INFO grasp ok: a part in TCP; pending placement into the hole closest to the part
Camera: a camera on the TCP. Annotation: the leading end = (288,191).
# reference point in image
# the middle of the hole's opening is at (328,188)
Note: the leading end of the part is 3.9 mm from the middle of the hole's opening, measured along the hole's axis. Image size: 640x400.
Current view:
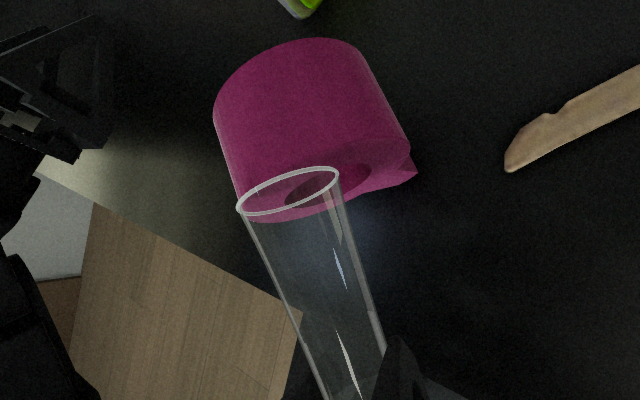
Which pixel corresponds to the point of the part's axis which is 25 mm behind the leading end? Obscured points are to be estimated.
(308,244)

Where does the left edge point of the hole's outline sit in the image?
(285,205)

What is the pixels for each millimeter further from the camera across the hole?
0.5

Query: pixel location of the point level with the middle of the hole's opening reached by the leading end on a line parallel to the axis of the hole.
(285,184)

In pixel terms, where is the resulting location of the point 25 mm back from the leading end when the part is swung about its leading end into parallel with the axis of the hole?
(308,243)

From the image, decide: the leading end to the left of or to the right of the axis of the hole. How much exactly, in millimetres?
19 mm left

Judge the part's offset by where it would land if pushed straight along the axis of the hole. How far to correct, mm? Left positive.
-19 mm

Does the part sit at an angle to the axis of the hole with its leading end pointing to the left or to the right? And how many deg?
0.5° right

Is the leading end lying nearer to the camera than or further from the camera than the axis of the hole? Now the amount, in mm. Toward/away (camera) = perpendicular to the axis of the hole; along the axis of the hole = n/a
30 mm nearer

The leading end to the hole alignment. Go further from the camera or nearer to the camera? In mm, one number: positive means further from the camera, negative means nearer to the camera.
+30

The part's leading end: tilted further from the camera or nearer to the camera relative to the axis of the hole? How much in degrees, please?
2.5° nearer

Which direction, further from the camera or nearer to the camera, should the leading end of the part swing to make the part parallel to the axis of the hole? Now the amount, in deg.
2.5° further
